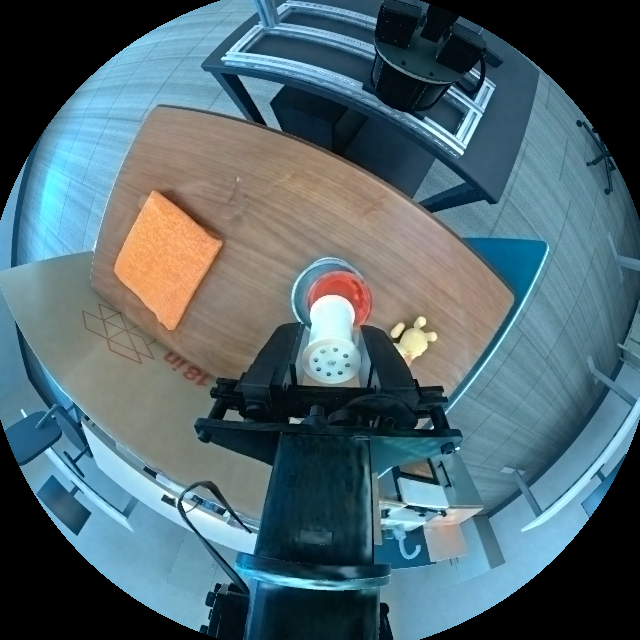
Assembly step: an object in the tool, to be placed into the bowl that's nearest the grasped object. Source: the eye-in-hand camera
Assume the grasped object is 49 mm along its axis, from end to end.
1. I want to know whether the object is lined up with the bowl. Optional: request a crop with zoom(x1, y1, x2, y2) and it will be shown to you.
zoom(270, 260, 430, 420)
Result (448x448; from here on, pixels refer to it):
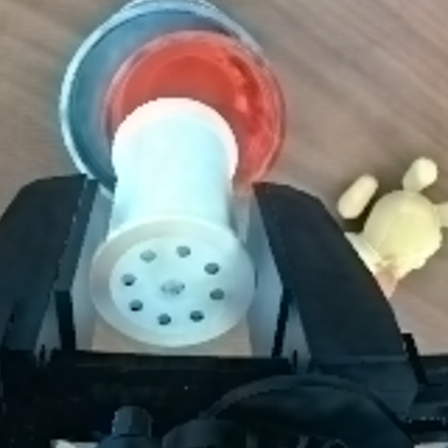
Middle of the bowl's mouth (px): (195, 124)
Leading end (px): (175, 154)
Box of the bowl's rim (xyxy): [110, 40, 278, 203]
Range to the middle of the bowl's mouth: 16.3 cm
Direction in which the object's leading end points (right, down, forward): [0.05, -0.48, 0.87]
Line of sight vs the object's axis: 28°
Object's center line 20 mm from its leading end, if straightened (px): (175, 183)
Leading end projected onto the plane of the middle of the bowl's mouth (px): (174, 141)

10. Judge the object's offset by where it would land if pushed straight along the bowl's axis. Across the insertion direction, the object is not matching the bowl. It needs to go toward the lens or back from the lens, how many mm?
Toward the lens, 3.8 mm.

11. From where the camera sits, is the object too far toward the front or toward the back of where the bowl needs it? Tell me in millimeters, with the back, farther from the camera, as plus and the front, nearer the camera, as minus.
+3.8 mm

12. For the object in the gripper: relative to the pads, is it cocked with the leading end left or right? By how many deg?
1° left

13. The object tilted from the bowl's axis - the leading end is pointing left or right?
Right

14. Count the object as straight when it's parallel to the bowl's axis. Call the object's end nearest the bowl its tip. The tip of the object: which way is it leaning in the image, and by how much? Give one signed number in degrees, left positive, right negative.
-2°

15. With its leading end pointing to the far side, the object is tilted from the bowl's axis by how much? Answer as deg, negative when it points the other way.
-11

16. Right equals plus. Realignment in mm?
5.6 mm

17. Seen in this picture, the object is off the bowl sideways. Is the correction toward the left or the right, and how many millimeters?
Toward the right, 5.6 mm
